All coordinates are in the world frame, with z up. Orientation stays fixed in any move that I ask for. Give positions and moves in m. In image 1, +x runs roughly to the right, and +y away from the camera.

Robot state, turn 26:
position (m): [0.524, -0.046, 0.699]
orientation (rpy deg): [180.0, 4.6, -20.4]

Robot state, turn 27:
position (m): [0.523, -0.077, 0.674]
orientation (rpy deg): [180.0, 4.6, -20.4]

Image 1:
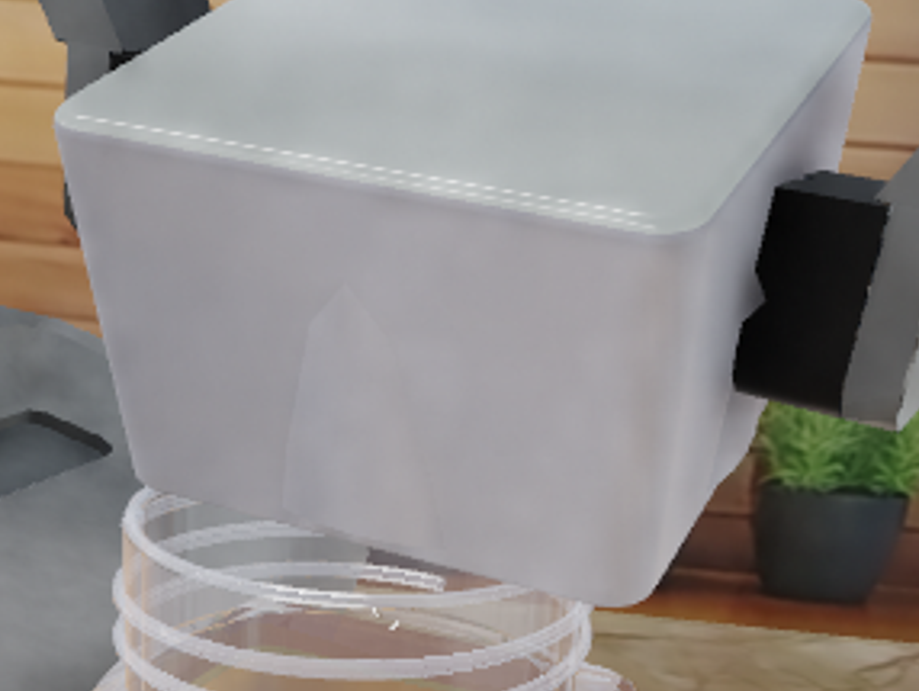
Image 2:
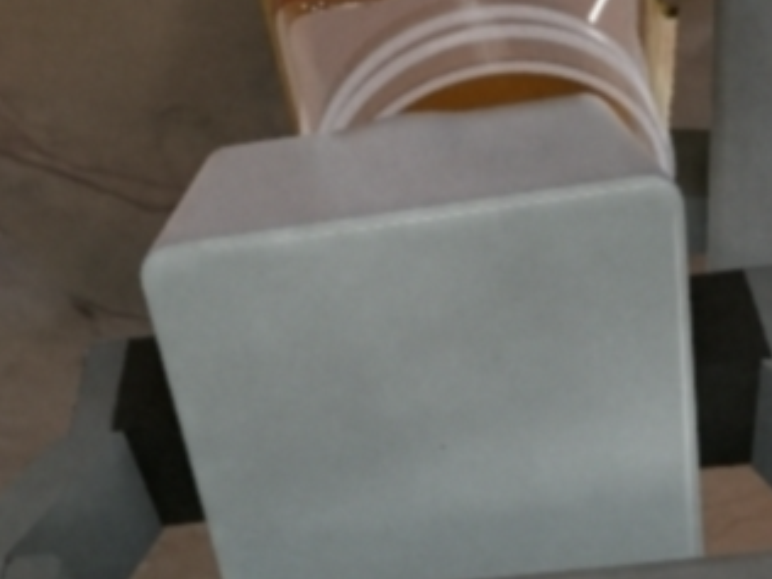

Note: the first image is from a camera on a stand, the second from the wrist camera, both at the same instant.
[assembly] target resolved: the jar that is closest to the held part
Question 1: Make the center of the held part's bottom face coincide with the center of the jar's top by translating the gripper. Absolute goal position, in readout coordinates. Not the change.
[0.511, -0.076, 0.662]
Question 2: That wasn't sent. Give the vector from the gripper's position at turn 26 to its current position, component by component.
[-0.001, -0.031, -0.025]
